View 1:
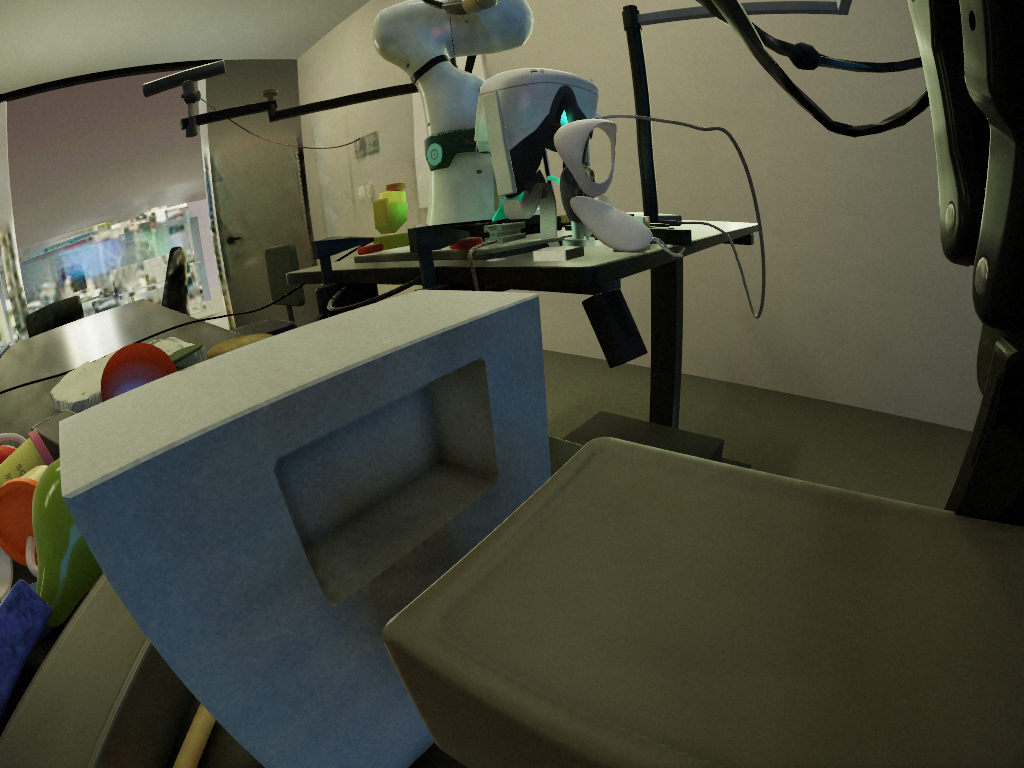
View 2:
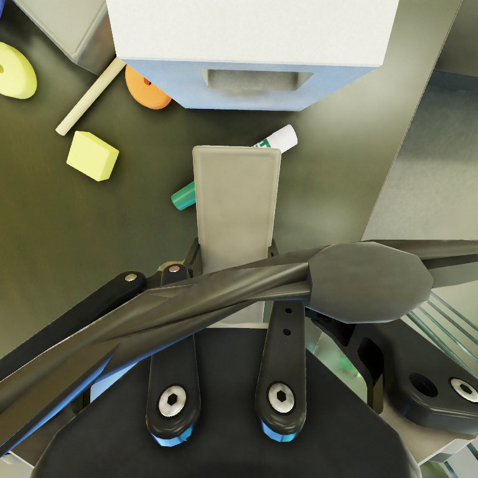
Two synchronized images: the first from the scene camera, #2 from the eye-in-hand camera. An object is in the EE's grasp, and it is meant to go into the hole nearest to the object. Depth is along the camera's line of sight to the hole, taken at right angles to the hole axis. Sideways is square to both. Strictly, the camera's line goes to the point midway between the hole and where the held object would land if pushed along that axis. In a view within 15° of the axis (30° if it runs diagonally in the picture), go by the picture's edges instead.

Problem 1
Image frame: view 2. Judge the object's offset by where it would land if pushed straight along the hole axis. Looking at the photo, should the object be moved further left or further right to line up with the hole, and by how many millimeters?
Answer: Further right, 8.0 mm
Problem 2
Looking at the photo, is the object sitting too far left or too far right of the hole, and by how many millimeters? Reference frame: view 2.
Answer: Too far left, 8.0 mm
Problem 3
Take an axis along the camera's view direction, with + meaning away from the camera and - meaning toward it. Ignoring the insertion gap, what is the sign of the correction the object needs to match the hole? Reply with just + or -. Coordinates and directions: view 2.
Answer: -
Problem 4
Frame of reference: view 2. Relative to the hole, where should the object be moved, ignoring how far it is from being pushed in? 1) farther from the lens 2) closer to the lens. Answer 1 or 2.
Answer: 2
